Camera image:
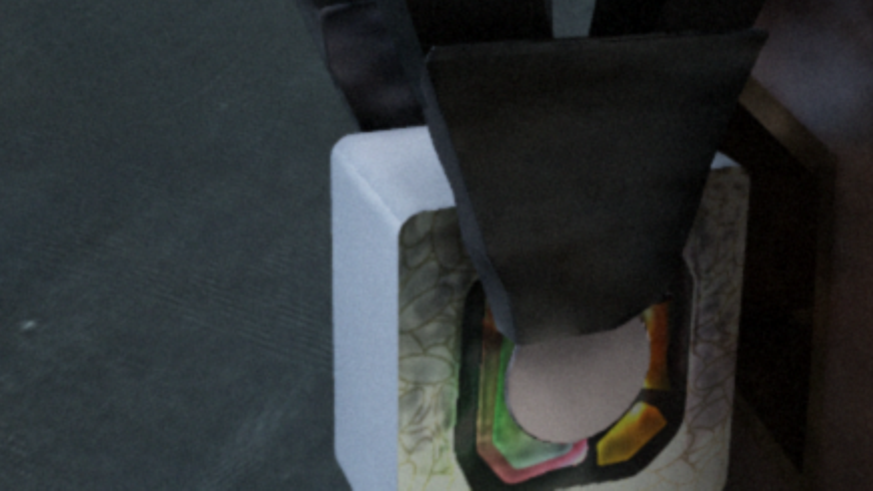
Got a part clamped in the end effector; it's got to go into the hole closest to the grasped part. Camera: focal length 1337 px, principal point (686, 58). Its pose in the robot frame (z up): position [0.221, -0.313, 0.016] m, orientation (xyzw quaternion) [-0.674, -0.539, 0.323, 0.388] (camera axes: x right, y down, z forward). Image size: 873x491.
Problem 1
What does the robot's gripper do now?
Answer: Tilt the part's tail end 7 deg toward the bottom of the picture and 8 deg to the far side, pivoting on its leading end. Turn it 11 deg clockwise, as seen from its tail end. Move the part 3.8 mm to the near side. Then guide it straight in.
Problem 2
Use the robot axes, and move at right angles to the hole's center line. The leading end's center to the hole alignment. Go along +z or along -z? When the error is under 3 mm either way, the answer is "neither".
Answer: neither
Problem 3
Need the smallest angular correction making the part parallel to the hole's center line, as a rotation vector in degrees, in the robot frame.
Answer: [10, 3, -1]
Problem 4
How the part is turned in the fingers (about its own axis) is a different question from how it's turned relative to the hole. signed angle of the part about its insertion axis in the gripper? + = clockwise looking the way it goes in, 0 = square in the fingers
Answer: +3°
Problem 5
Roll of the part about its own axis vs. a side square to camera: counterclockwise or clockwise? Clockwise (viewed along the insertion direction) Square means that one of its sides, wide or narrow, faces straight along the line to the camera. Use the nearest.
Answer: clockwise
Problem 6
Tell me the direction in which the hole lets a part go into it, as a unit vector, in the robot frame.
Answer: [-0.26, 0.97, 0.00]
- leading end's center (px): (687, 292)
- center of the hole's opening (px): (754, 273)
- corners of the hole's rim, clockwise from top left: (703, 66), (821, 183), (803, 478), (702, 342)
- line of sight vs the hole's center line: 67 deg
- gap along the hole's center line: 6.8 mm
